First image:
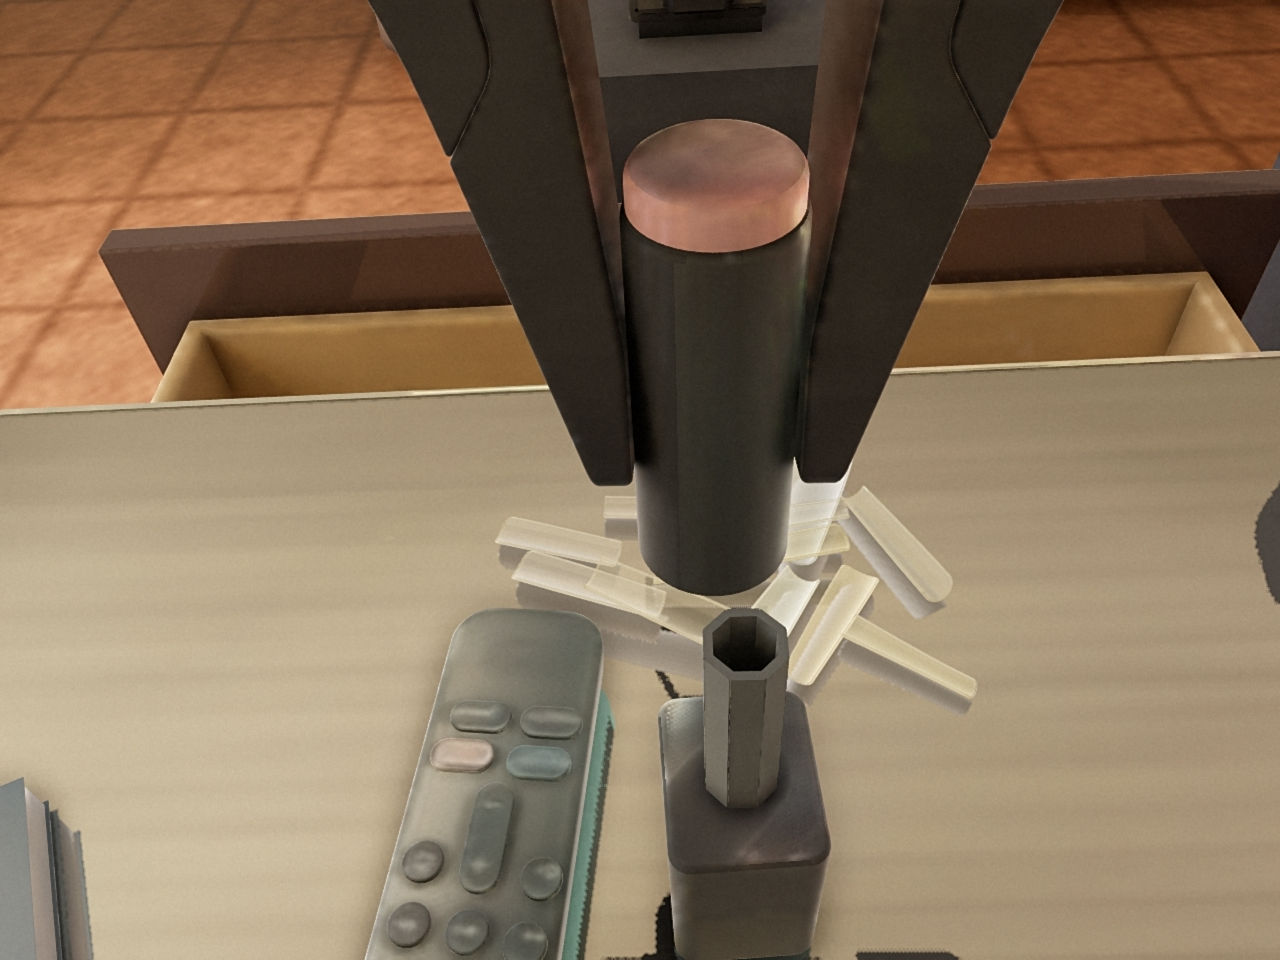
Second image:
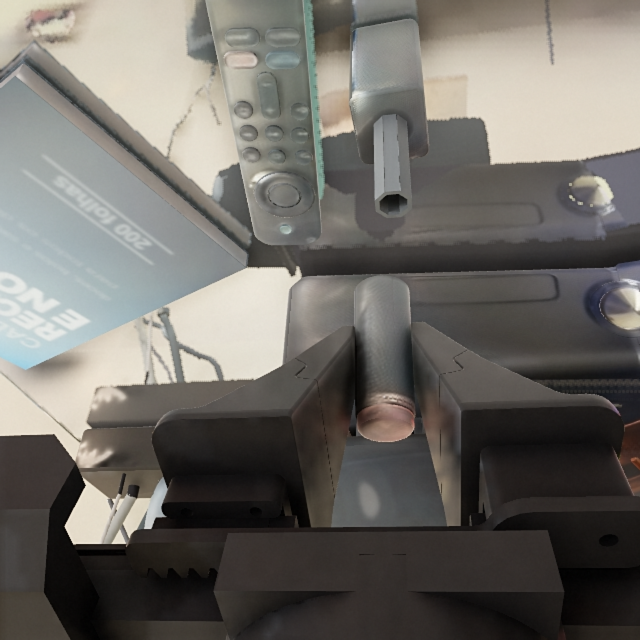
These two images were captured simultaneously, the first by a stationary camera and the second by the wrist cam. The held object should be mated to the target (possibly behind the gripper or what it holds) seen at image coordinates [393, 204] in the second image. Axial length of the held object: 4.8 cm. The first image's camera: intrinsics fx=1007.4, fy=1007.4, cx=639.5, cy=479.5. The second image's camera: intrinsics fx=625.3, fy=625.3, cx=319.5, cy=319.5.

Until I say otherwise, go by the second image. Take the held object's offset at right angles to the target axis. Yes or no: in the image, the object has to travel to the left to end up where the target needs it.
No
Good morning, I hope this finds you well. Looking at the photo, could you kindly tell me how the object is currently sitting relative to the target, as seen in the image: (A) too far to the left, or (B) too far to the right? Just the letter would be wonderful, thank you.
A
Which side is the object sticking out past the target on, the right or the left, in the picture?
left
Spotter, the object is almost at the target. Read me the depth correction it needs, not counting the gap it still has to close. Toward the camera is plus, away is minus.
+6.8 mm
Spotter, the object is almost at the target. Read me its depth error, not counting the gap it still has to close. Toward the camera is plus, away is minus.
-6.8 mm
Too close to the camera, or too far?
Too far.
